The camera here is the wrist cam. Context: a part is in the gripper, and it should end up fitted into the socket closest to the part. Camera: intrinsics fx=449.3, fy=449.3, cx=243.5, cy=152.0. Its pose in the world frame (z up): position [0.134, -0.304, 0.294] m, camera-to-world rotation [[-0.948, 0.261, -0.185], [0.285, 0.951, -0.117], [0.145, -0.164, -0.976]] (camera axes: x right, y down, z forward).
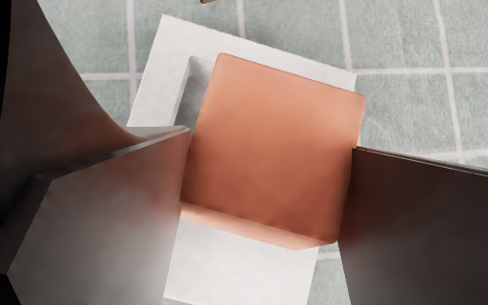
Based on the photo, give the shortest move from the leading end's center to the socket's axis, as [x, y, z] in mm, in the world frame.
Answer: [-0.3, -19.2, 0.0]

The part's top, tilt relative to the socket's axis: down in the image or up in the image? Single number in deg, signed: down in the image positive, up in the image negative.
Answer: -4

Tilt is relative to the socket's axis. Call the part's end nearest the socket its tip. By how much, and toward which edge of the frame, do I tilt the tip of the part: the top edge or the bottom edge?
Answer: 4° toward the top edge

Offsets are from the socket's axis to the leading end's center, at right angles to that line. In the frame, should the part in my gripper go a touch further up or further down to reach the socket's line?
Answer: up

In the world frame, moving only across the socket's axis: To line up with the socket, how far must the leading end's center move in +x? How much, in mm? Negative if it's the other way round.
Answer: -0.3

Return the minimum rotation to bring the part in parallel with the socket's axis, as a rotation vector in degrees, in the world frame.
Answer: [-4, 0, 0]

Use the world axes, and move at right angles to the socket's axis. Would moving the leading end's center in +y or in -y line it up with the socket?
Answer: -y

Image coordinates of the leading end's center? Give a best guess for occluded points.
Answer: (253, 175)

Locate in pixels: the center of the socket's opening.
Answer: (230, 123)

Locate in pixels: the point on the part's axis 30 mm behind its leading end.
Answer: (272, 150)

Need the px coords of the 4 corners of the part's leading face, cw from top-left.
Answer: (210, 103), (324, 137), (298, 252), (175, 217)

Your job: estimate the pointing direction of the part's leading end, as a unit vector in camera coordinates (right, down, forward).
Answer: [-0.12, 0.24, 0.96]

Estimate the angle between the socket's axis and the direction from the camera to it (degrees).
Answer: 15 deg

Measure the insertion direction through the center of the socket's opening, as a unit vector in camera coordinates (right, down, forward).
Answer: [-0.15, 0.16, 0.98]

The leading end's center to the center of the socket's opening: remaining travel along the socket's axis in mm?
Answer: Unclear from nearly end-on: probably 2 to 17 mm. A side view would settle it.

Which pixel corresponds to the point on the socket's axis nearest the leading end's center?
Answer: (235, 112)

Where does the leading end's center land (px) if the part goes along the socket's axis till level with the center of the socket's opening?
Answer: (246, 180)
